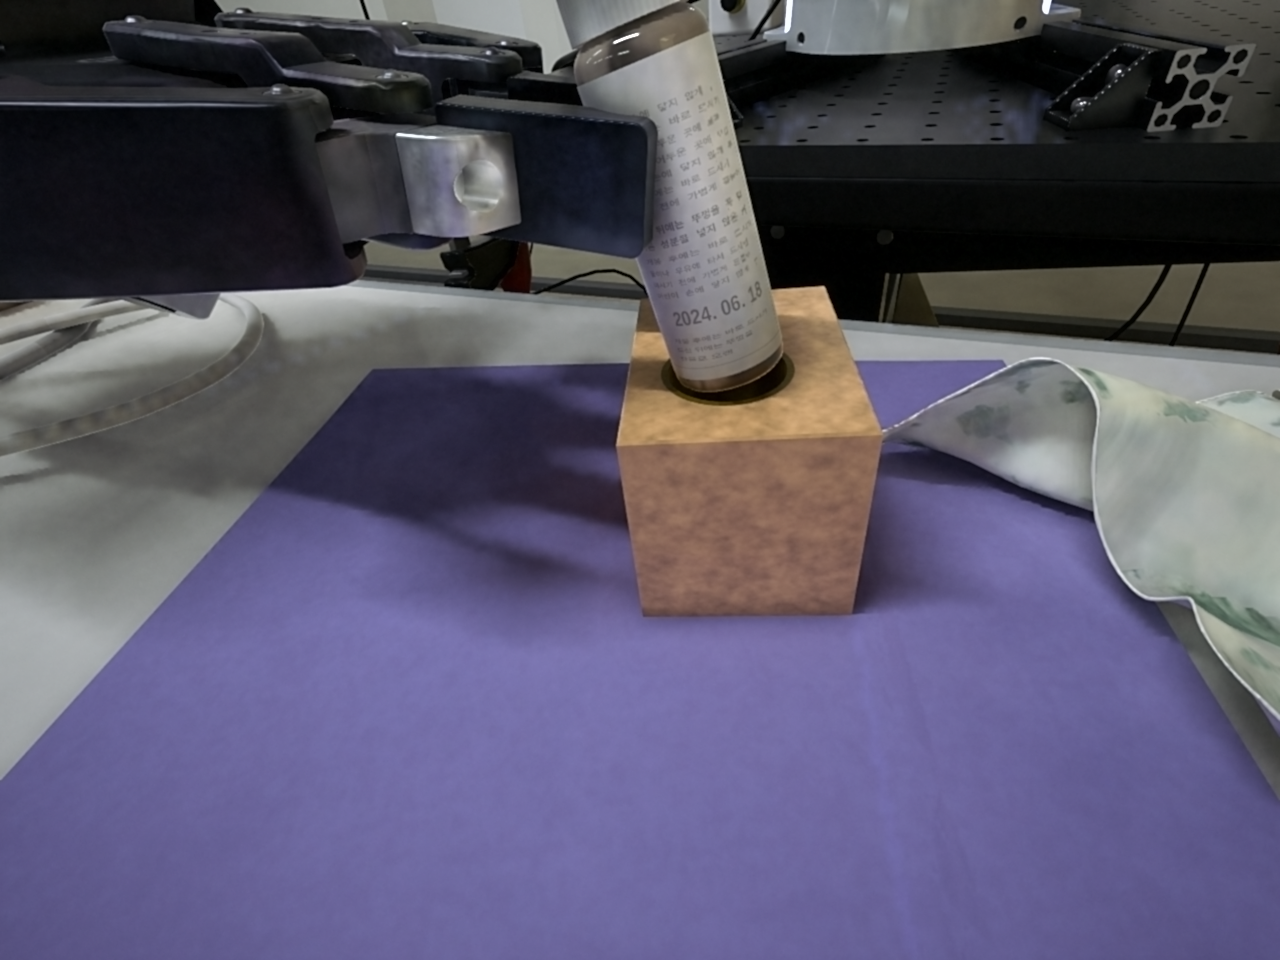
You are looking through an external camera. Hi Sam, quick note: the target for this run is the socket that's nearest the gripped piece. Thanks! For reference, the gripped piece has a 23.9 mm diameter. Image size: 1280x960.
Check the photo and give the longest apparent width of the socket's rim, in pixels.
120 px

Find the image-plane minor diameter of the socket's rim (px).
60 px

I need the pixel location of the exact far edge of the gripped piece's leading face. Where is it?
[731, 344]

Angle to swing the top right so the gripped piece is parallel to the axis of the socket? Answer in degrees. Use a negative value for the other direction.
13.9

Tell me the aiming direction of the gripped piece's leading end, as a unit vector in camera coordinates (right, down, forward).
[0.33, 0.78, 0.53]

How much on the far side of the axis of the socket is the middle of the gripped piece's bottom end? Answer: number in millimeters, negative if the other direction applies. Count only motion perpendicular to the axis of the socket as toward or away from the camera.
-3.2

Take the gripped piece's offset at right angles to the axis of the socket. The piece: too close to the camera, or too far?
Too close

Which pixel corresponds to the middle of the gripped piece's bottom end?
[731, 366]

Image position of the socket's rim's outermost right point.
[787, 367]

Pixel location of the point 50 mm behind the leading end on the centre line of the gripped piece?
[659, 118]

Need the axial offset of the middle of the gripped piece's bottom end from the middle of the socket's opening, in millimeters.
2.5 mm

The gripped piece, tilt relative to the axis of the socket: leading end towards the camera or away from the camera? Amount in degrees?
Towards, 3.8°

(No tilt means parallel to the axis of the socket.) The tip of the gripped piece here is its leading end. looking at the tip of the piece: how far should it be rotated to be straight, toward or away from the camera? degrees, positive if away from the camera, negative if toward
+3.8°

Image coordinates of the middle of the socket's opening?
[726, 369]

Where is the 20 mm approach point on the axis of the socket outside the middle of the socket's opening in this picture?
[725, 283]

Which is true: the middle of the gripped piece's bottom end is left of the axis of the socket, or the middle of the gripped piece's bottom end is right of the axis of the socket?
Right

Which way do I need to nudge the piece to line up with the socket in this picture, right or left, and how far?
Left, 0.9 mm

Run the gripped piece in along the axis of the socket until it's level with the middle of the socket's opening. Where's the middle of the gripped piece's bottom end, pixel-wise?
[731, 376]
